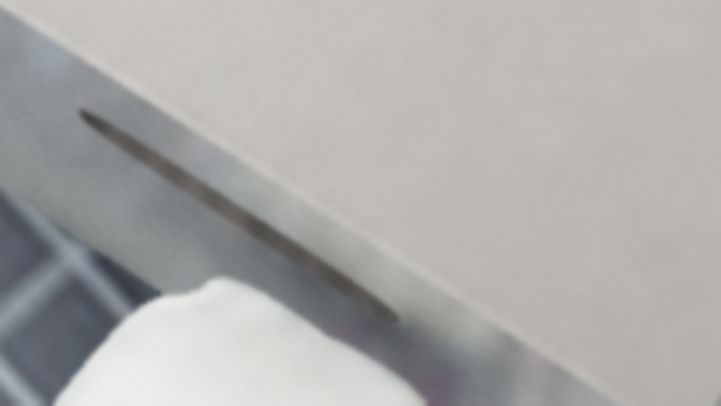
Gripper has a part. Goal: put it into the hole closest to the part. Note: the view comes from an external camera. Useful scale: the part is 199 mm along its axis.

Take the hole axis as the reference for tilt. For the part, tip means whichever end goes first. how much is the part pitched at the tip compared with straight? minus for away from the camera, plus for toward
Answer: -15°
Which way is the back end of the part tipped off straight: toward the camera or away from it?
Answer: The back end is tipped toward the camera.
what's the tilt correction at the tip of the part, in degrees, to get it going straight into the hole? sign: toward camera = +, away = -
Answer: +15°
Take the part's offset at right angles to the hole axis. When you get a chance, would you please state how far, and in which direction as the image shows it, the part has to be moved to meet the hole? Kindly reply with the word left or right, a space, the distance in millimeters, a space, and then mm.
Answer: left 9 mm
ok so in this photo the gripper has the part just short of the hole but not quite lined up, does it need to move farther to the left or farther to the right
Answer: farther to the left
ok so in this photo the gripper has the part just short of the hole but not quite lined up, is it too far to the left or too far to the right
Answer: too far to the right
